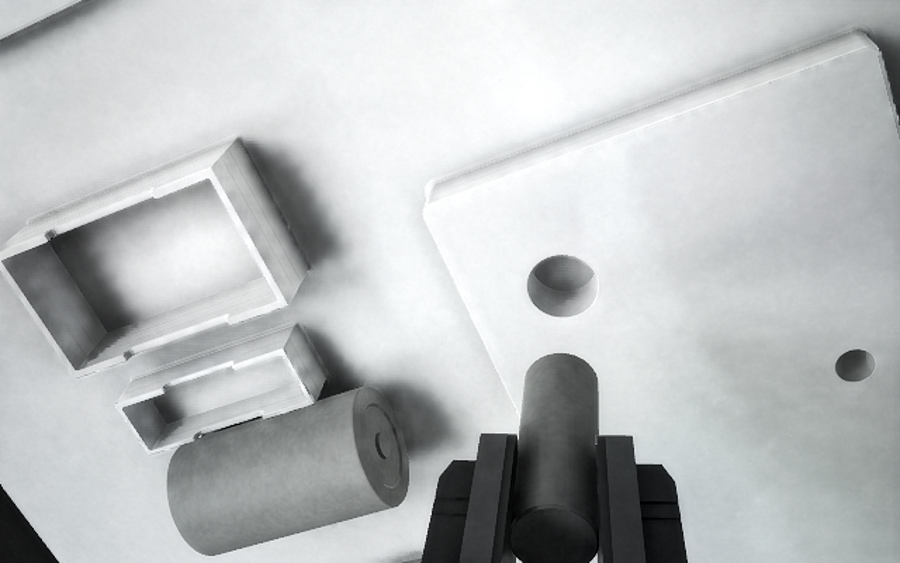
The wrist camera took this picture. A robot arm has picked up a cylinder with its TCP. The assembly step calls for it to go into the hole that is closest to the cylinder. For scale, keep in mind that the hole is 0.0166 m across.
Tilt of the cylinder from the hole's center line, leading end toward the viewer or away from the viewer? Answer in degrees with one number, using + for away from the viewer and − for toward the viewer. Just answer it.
-1
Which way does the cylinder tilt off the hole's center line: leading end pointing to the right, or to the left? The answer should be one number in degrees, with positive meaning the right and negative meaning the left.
0
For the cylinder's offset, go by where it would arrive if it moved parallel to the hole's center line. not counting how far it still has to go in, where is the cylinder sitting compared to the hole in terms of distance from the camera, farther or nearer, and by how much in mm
farther, 7 mm
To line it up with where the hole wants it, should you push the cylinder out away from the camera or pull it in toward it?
Pull in
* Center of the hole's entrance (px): x=562, y=286
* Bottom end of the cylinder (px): x=561, y=382
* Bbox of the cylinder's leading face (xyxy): [524, 351, 598, 413]
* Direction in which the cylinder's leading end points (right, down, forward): [0.12, -0.47, 0.87]
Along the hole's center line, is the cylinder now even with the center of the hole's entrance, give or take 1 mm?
No
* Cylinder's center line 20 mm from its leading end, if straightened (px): x=558, y=438
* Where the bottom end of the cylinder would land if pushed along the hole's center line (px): x=564, y=313
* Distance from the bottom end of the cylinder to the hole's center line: 7 mm
